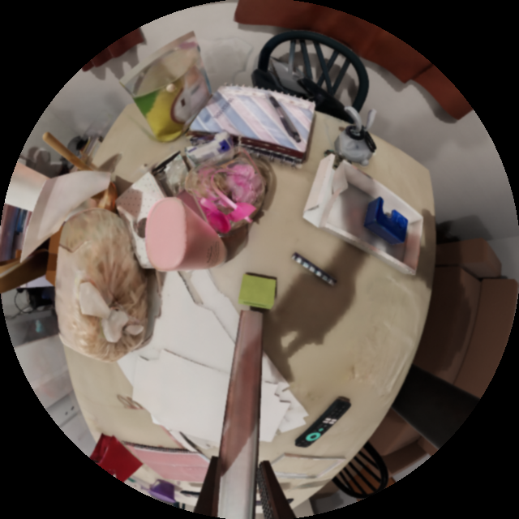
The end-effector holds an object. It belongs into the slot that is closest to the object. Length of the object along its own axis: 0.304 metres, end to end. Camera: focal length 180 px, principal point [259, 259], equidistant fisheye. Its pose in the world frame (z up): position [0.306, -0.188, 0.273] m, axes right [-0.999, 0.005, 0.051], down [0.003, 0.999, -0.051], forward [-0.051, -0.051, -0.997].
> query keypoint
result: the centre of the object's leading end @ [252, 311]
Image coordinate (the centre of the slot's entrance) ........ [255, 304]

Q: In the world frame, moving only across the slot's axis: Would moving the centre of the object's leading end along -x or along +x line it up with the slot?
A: -x

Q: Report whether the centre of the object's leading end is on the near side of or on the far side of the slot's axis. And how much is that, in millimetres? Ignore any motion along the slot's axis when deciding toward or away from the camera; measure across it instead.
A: Unclear from this view: probably between 3 mm to the near side and 13 mm to the far side. A closer look or another angle would help.

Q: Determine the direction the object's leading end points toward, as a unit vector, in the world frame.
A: [-0.08, -0.51, -0.85]

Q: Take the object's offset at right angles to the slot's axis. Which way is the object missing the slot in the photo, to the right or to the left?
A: It's missing it to the left.

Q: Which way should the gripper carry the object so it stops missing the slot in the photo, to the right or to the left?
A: It should carry it to the right.

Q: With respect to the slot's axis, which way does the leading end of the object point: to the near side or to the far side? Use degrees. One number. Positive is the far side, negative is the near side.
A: 27

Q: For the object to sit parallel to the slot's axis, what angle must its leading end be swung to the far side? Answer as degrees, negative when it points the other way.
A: -27

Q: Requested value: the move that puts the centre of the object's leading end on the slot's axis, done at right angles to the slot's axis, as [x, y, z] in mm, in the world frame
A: [-2.6, -0.6, 1.7]

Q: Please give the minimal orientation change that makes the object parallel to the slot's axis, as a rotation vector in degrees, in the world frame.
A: [-27, 5, -1]

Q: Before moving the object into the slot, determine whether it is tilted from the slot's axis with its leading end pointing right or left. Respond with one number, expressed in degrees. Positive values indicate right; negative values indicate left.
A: -2

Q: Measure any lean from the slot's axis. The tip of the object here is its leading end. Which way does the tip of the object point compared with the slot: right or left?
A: Left
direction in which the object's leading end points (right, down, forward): [0.04, -0.47, 0.88]
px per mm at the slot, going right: 0.7
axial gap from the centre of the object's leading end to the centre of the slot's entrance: 10 mm
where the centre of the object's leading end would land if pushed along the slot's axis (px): [253, 304]
